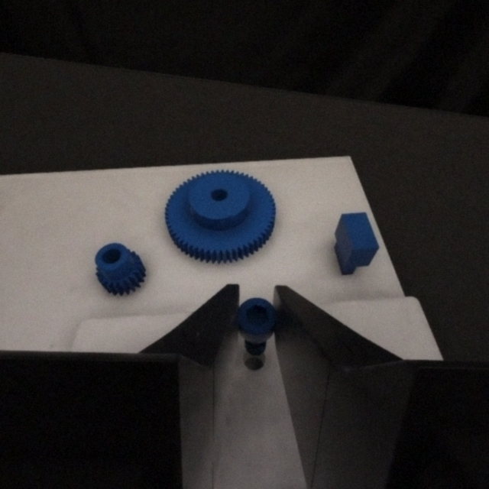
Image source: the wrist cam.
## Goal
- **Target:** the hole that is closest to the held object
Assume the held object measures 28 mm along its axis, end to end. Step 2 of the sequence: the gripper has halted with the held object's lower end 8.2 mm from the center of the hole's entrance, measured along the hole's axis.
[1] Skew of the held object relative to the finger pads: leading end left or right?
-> Right

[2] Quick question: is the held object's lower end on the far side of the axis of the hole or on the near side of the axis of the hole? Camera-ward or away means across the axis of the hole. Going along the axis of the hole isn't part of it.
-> Far side

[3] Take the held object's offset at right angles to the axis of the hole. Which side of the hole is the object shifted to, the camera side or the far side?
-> The far side, 3 mm.

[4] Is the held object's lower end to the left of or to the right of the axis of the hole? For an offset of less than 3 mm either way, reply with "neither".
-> neither

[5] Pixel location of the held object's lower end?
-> (255, 345)

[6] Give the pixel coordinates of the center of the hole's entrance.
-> (254, 358)

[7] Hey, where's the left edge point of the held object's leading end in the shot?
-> (244, 344)

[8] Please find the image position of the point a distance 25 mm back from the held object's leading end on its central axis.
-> (256, 319)

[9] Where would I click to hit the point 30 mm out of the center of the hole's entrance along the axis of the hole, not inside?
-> (255, 332)

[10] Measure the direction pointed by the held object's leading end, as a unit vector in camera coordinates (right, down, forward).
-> [0.01, 0.59, 0.81]

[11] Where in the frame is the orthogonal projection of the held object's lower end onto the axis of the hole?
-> (254, 352)

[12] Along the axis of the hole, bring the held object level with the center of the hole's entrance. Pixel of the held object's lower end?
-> (255, 351)
